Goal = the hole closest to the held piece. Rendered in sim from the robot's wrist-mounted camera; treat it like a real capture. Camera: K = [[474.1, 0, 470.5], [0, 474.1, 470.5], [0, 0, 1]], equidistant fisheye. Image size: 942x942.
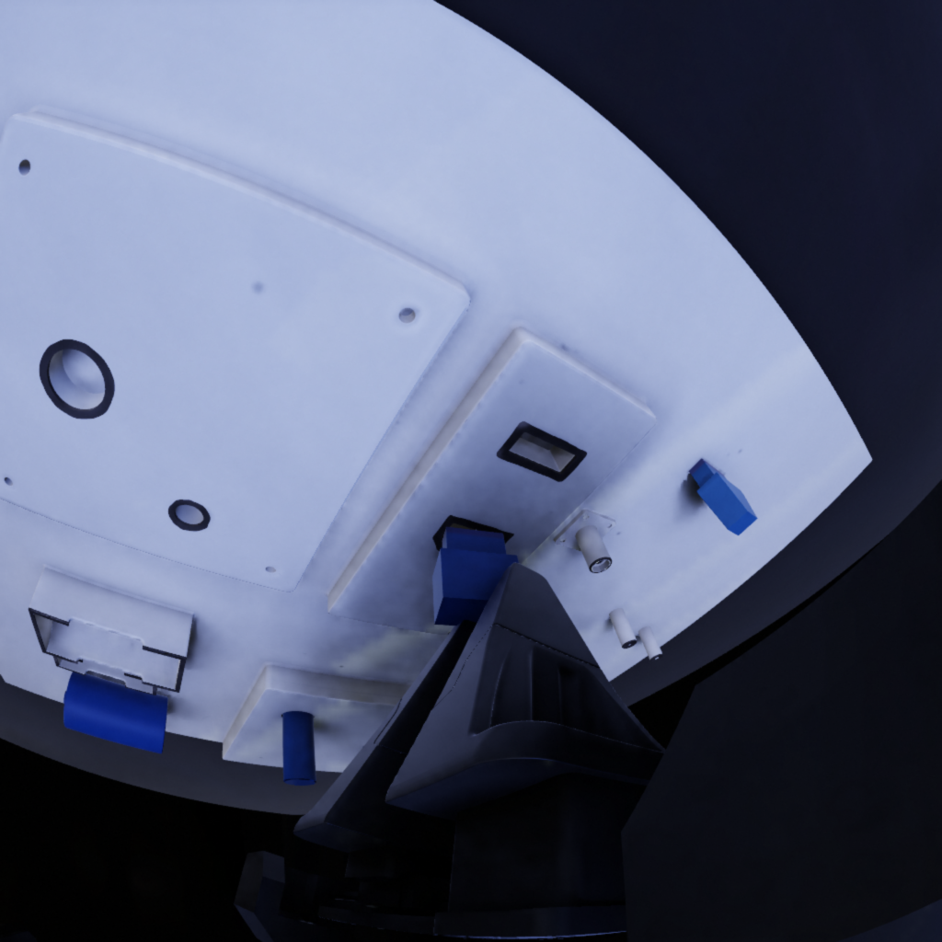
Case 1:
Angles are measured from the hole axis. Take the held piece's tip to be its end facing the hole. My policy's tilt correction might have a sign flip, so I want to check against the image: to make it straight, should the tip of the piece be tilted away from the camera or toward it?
The tip should be tilted toward the camera.

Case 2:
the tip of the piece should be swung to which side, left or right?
left

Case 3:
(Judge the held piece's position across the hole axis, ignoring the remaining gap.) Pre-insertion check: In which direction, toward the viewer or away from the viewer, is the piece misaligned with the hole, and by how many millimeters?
Toward the viewer, 6 mm

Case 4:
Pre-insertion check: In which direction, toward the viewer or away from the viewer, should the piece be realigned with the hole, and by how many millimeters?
Away from the viewer, 6 mm
